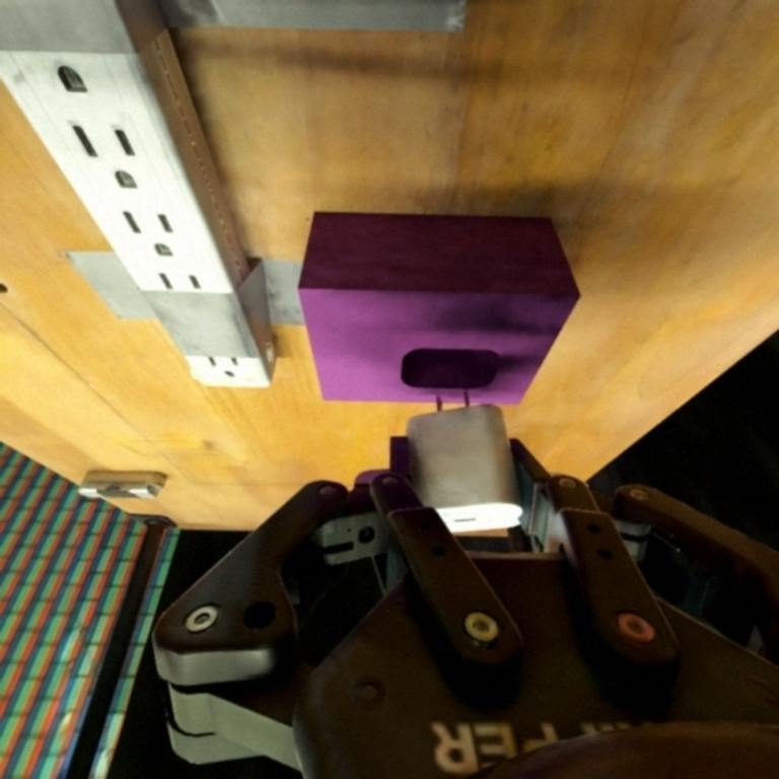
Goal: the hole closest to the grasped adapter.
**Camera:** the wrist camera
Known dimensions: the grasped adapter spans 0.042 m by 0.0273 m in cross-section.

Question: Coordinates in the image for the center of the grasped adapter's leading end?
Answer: (452, 395)

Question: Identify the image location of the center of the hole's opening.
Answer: (449, 370)

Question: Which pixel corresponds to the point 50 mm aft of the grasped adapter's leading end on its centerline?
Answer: (463, 500)

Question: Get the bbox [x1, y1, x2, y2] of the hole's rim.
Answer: [400, 348, 501, 389]

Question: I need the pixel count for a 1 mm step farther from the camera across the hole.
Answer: 1.3

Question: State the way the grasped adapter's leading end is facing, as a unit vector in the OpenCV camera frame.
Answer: [0.02, -0.81, 0.59]

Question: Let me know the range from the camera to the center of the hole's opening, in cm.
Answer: 18.4 cm

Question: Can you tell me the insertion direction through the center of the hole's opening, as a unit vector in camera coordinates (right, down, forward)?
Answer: [0.01, -0.83, 0.56]

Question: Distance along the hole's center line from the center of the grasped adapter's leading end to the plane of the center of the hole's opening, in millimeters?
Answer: 12 mm

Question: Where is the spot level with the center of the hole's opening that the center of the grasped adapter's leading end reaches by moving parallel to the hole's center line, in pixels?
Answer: (450, 374)

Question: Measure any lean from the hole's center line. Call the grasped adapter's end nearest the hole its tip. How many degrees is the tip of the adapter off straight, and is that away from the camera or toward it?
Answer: 2°, away from the camera

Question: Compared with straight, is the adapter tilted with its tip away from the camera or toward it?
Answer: It's tilted with its tip away from the camera.

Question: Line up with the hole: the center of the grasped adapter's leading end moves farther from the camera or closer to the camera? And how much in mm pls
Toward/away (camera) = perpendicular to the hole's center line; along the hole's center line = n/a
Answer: Closer, 3 mm

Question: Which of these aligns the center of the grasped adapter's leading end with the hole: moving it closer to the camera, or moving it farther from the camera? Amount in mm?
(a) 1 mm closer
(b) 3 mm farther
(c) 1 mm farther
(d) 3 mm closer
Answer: d

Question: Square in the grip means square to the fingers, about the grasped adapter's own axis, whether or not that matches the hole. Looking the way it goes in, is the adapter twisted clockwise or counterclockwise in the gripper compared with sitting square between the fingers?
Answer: It's twisted counterclockwise in the gripper.

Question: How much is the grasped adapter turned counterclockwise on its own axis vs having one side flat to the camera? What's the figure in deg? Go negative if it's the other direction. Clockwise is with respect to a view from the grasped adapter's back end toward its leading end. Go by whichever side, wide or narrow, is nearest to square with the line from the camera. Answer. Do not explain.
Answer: 8

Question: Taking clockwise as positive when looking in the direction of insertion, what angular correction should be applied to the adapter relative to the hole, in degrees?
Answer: 20°
